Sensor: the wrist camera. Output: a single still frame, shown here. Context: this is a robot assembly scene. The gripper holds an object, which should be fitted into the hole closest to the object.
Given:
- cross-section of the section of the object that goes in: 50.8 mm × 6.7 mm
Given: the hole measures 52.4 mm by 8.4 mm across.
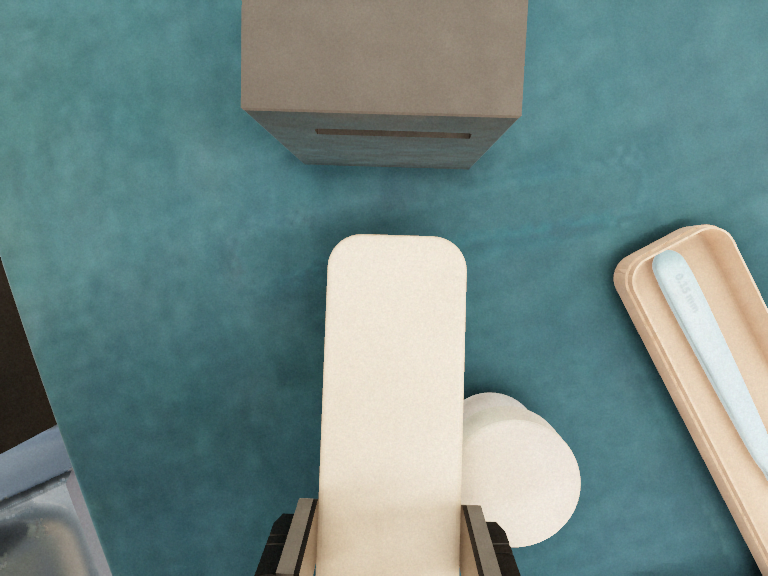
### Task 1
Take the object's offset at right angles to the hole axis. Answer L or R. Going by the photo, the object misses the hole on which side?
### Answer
R
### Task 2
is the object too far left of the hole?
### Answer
no
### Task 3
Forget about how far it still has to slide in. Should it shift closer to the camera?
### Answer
Yes
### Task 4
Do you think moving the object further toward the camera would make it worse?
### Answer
No
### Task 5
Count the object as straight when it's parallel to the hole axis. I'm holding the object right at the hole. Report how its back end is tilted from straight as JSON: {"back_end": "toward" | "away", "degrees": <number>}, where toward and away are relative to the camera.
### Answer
{"back_end": "toward", "degrees": 8}
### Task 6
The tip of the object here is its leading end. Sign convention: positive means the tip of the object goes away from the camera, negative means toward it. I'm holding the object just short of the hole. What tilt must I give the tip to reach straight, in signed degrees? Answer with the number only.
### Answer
-8
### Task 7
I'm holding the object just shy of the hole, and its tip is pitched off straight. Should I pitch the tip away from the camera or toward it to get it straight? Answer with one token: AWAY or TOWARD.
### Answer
TOWARD
